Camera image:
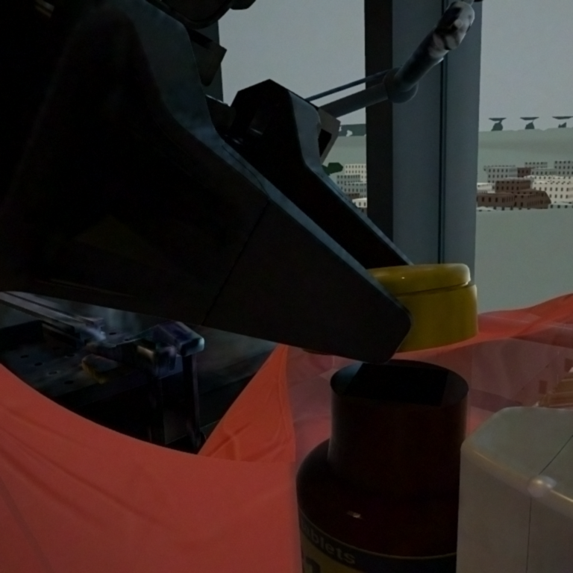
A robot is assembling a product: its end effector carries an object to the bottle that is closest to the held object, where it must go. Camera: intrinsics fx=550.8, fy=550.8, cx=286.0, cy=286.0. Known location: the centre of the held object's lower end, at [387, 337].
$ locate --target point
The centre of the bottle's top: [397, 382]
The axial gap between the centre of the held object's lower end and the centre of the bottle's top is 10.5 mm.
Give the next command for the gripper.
Swing the object's top 7° to the right and 9° nearer to the camera, pivoting on its bottom. Move the object 2.5 mm to the right. Then push it straight on.
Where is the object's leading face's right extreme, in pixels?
[477, 330]
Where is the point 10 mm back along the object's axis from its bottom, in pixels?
[382, 294]
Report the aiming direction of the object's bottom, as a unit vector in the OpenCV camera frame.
[0.12, 0.99, 0.04]
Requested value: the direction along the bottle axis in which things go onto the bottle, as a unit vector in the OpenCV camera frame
[0.03, 0.98, 0.21]
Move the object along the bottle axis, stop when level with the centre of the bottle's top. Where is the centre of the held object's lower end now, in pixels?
[386, 381]
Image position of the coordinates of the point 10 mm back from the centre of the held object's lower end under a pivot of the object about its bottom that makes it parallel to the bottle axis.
[387, 295]
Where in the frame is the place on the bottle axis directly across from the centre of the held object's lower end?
[398, 338]
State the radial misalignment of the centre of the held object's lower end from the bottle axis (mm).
2.5
